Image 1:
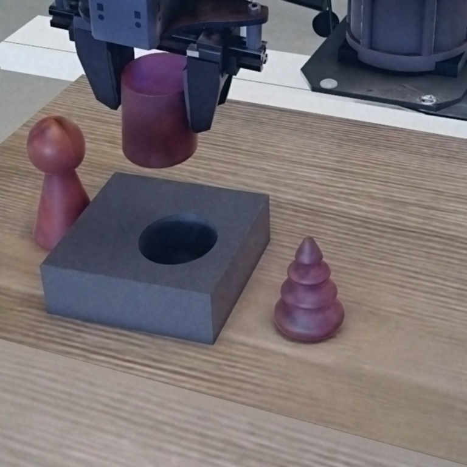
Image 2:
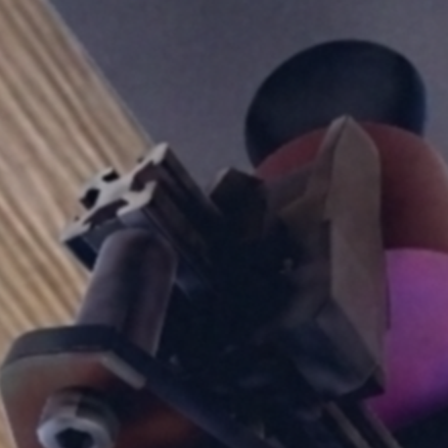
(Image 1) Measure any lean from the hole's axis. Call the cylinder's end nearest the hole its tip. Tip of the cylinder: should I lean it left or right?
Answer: Right.

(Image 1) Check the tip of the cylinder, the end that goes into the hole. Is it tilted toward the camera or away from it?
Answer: Away from it

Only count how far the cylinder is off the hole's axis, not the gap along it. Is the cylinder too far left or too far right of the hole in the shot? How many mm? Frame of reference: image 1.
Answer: Left, 5 mm

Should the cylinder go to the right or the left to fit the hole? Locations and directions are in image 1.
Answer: It should go to the right.

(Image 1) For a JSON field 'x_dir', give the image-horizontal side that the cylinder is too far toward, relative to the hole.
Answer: left
